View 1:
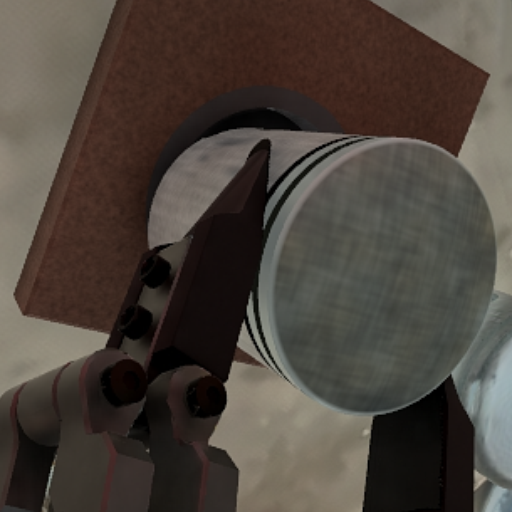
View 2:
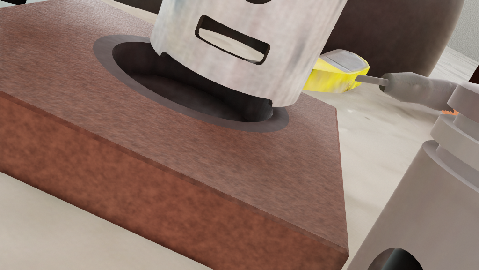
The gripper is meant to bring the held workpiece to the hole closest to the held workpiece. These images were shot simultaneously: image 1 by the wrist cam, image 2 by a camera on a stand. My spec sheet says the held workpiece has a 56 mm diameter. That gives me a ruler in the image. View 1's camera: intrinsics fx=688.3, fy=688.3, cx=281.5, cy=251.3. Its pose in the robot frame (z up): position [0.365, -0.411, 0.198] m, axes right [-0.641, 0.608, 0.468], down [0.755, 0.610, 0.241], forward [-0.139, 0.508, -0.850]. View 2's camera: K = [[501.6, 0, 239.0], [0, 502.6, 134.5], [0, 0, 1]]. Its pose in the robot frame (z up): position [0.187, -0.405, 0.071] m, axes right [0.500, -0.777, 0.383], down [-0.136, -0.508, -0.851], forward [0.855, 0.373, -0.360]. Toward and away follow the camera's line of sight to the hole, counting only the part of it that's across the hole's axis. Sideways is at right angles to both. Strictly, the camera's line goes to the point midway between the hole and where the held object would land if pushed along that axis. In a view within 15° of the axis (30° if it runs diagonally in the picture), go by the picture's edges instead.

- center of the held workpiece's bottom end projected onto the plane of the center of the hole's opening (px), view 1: (233, 222)
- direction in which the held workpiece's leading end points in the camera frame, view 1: [-0.48, -0.18, 0.86]
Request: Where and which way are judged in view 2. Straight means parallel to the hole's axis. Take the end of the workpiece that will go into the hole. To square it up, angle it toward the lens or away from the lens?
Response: Toward the lens
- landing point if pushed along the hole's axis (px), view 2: (218, 83)
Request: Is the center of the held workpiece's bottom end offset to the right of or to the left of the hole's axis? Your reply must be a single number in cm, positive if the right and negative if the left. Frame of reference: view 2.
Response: 0.81
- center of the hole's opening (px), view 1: (262, 208)
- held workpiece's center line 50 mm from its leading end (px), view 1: (341, 262)
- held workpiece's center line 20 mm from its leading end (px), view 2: (248, 12)
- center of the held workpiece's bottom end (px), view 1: (243, 228)
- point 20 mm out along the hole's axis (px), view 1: (294, 222)
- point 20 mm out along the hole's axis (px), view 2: (216, 25)
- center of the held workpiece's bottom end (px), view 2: (226, 64)
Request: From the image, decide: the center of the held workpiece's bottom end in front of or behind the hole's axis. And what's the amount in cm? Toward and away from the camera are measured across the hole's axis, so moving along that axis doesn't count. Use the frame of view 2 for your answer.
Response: behind, 0.59 cm
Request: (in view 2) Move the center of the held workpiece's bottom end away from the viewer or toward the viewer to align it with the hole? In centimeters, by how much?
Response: toward, 0.59 cm
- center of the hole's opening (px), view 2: (195, 78)
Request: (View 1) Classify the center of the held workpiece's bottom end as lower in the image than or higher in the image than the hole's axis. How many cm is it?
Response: lower, 0.74 cm
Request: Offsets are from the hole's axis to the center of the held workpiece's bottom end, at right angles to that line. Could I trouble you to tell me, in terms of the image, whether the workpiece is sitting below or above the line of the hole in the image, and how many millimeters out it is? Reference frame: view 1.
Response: Below, 7.4 mm
